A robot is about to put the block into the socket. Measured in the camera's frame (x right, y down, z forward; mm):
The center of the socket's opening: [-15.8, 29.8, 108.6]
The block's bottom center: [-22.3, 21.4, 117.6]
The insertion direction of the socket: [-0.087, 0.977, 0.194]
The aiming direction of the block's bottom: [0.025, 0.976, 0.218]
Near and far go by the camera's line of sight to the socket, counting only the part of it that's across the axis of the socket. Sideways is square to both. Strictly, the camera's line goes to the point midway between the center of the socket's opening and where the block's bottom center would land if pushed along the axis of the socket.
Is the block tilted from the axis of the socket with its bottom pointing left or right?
Right

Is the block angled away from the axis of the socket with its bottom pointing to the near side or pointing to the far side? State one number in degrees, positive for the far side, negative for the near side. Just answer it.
0

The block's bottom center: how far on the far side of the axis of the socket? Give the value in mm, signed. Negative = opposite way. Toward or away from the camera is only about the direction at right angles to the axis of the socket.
11.3

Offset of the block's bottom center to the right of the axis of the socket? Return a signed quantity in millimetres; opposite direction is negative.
-5.6
